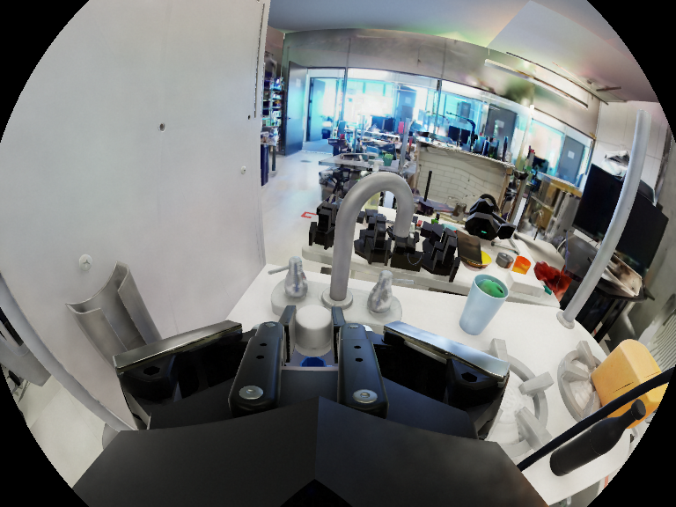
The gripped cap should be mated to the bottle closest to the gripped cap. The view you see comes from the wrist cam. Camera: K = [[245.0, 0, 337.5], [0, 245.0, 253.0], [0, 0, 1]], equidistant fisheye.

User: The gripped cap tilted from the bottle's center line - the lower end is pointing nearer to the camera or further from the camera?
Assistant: nearer

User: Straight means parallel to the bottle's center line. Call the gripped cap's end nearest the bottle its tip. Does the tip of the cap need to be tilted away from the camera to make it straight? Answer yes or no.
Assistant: yes
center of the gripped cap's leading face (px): (313, 341)
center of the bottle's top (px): (313, 366)
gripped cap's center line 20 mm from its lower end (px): (313, 319)
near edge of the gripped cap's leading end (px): (312, 357)
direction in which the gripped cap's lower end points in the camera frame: [-0.08, 0.88, 0.47]
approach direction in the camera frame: [-0.08, 0.85, 0.52]
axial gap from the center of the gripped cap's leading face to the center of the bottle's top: 29 mm
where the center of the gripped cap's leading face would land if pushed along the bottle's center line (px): (312, 365)
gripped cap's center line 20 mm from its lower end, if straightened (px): (313, 320)
